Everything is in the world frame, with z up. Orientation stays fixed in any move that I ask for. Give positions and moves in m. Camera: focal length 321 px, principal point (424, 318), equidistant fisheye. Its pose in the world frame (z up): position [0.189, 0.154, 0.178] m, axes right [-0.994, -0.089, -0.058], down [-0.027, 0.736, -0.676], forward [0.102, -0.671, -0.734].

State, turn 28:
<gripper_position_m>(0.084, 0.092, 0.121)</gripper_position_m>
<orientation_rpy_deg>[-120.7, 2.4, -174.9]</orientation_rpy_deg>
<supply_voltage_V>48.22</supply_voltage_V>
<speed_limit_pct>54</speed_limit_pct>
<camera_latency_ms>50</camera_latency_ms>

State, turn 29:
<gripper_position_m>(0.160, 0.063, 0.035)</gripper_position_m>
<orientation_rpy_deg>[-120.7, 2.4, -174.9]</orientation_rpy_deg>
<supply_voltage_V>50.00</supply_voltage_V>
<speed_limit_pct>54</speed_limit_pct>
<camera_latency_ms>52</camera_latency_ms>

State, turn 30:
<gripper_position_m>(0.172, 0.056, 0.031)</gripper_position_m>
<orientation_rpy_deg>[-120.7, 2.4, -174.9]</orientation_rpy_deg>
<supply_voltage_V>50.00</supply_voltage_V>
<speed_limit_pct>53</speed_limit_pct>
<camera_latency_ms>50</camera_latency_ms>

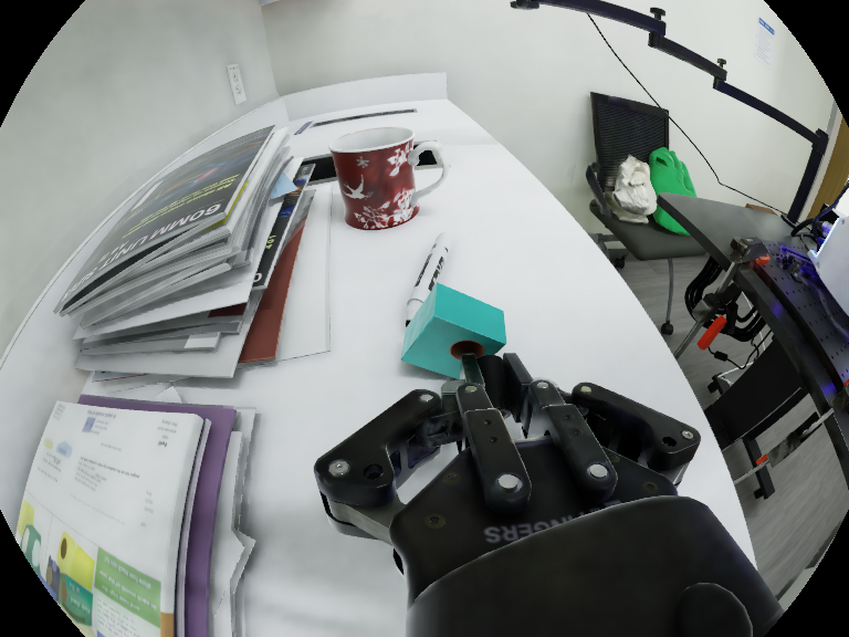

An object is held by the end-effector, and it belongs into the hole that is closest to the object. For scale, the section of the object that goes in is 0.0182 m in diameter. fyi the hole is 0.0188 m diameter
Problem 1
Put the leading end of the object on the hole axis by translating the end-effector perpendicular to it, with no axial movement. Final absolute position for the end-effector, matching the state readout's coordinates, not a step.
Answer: (0.184, 0.056, 0.033)
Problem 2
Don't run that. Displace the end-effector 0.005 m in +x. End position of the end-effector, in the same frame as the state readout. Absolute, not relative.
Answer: (0.177, 0.056, 0.031)
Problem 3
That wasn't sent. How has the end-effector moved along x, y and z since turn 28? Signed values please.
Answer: (0.088, -0.036, -0.090)
